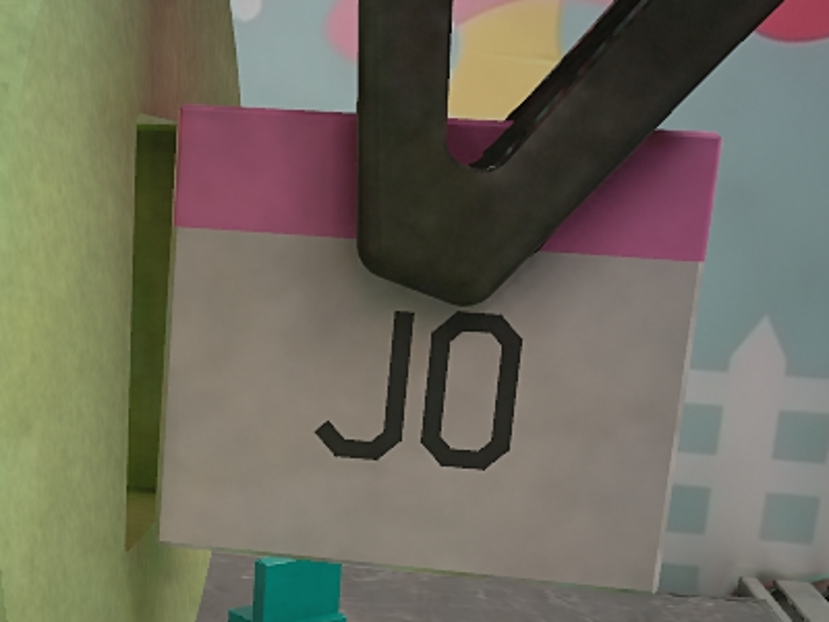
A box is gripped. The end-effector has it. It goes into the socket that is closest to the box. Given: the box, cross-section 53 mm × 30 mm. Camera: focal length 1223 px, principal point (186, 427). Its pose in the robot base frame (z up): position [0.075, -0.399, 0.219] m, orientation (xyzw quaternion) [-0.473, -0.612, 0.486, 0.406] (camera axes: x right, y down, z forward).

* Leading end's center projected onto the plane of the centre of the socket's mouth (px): (156, 318)
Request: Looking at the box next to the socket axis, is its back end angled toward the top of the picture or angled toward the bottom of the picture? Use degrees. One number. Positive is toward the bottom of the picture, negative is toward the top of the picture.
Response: 1
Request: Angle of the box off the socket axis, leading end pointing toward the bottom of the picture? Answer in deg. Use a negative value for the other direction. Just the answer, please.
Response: -1
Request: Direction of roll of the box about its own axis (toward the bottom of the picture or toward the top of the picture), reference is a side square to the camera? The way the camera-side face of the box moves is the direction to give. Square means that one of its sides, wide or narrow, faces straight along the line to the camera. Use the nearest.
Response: Down
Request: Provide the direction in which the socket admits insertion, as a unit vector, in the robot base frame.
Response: [0.00, -1.00, 0.00]
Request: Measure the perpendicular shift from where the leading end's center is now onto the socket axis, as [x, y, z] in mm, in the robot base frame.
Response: [-3.1, 0.0, -1.6]
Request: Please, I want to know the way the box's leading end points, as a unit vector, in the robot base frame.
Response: [0.07, -1.00, 0.02]
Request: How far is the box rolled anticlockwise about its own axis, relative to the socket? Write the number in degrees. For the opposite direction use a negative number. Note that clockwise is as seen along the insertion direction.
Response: 0
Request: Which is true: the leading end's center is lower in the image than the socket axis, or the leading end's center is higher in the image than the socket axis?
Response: Higher
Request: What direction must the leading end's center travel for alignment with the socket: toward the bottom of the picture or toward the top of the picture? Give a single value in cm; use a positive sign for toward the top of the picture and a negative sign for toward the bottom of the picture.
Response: -0.1
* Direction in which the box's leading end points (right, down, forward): [-0.99, -0.09, 0.13]
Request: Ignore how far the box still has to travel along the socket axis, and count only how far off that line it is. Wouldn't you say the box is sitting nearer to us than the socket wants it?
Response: Yes
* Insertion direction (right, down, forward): [-0.97, -0.08, 0.21]
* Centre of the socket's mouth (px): (161, 327)
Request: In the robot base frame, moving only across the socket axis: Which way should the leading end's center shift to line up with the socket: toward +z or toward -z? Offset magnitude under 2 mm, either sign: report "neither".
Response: neither
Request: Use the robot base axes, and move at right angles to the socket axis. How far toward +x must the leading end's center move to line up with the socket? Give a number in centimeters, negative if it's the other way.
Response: -0.3
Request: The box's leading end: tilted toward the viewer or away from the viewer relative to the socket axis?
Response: Toward
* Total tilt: 5°
